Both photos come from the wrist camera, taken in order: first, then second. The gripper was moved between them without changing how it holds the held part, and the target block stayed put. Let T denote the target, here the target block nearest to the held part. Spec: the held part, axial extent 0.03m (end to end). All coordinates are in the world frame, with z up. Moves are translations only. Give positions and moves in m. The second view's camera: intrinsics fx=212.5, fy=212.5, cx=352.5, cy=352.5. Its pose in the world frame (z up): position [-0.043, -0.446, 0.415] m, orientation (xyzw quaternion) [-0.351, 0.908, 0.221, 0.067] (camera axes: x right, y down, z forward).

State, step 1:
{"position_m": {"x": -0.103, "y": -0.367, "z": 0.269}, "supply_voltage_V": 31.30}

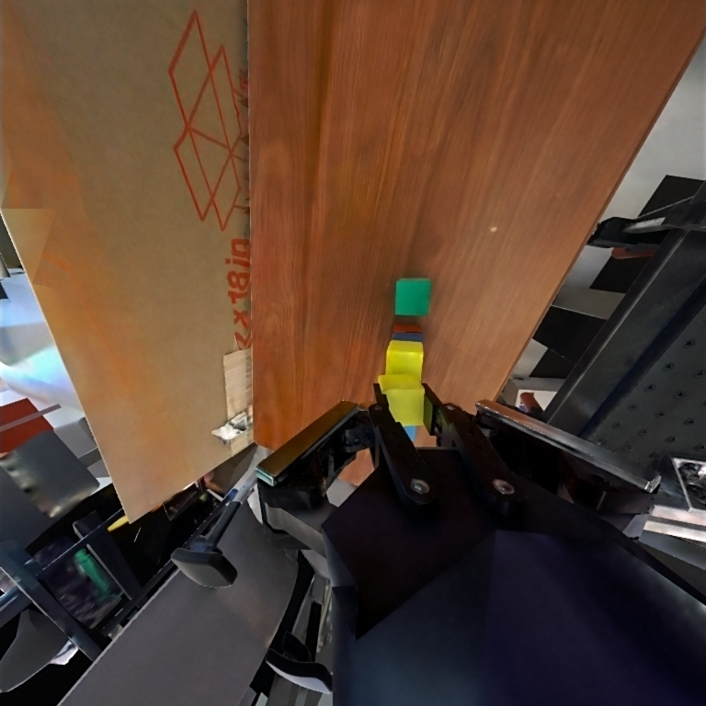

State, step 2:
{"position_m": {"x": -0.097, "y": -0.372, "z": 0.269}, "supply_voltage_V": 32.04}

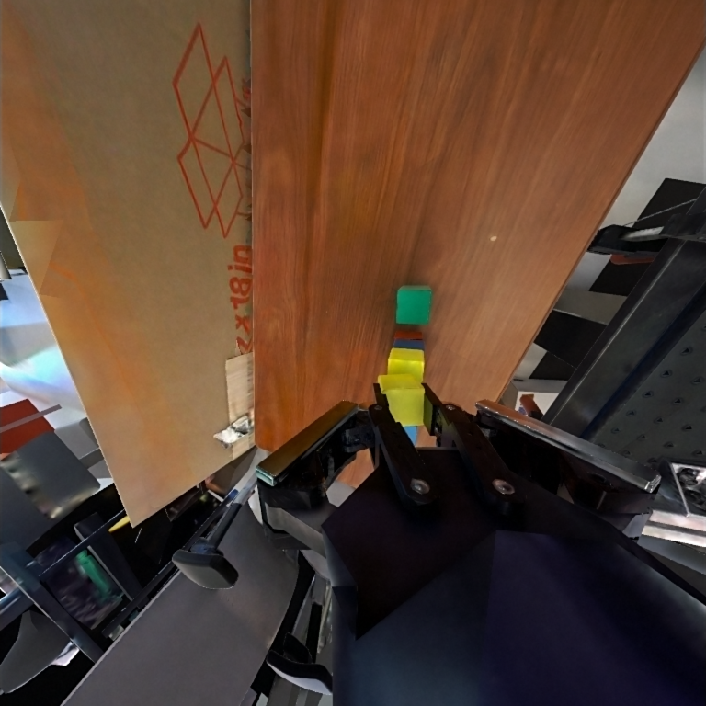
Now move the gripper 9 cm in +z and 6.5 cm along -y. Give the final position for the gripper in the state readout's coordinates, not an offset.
{"x": -0.097, "y": -0.437, "z": 0.359}

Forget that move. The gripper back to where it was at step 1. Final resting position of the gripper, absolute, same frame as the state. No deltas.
{"x": -0.103, "y": -0.367, "z": 0.269}

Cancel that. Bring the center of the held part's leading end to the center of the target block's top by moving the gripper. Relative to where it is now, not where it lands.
{"x": -0.008, "y": 0.001, "z": -0.008}

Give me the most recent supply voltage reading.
32.04 V
